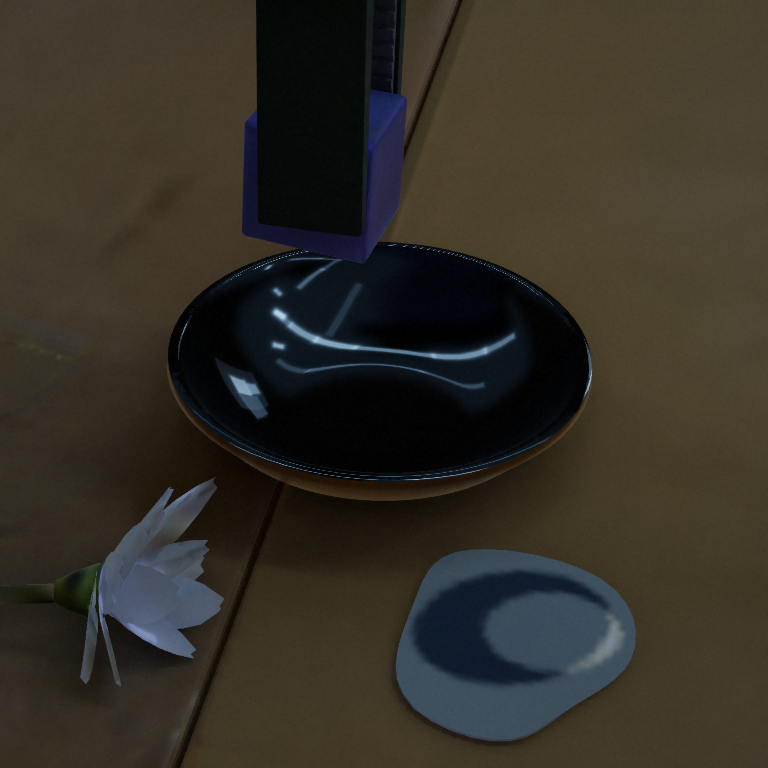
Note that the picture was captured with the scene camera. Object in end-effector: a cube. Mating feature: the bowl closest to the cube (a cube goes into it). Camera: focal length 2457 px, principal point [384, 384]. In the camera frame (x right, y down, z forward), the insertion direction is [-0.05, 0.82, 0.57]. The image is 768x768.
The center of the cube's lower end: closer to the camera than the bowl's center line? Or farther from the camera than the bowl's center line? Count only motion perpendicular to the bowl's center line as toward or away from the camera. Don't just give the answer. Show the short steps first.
Bottom at [323, 222], bowl at [380, 350]
Gap along the axis ≈ 29.4 mm
Pushed straight in, it lands at [319, 328]
Its miss has a component of 18.9 px farther from the camera
Scale that way ≈ 2.36 px/mm
Offset = 18.9 / 2.36 = 8.0 mm
Answer: farther

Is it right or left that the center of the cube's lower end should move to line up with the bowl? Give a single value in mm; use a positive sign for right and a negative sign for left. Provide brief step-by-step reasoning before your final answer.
Bottom at [323, 222], bowl at [380, 350]
Gap along the axis ≈ 29.4 mm
Pushed straight in, it lands at [319, 328]
Its miss has a component of 62.3 px left
Scale that way ≈ 4.22 px/mm
Offset = 62.3 / 4.22 = 14.8 mm
Answer: 14.8
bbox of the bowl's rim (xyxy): [181, 245, 579, 471]
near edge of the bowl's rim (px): [376, 472]
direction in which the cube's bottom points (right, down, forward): [-0.05, 0.82, 0.56]
